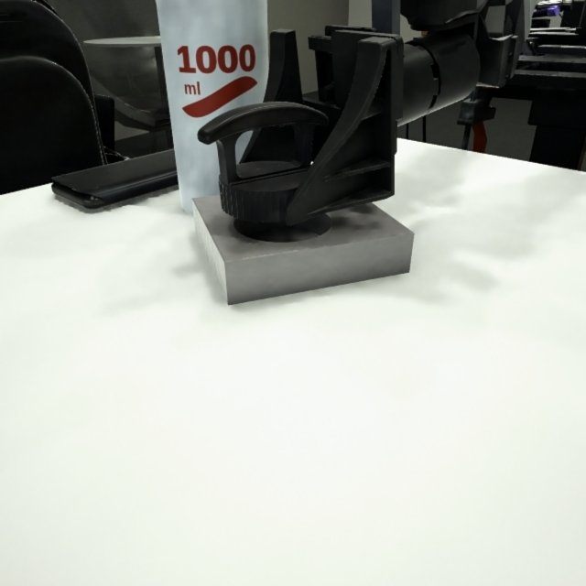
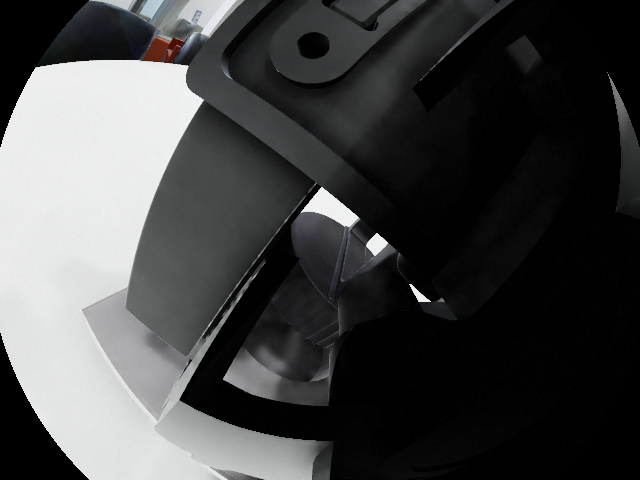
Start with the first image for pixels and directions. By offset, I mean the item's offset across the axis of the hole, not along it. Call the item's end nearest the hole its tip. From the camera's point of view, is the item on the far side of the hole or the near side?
The near side
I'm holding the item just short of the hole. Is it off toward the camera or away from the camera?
It's off toward the camera.
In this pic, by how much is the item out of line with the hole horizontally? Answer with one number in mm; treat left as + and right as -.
+10 mm
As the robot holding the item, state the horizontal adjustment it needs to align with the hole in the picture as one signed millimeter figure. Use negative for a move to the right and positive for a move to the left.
-10 mm
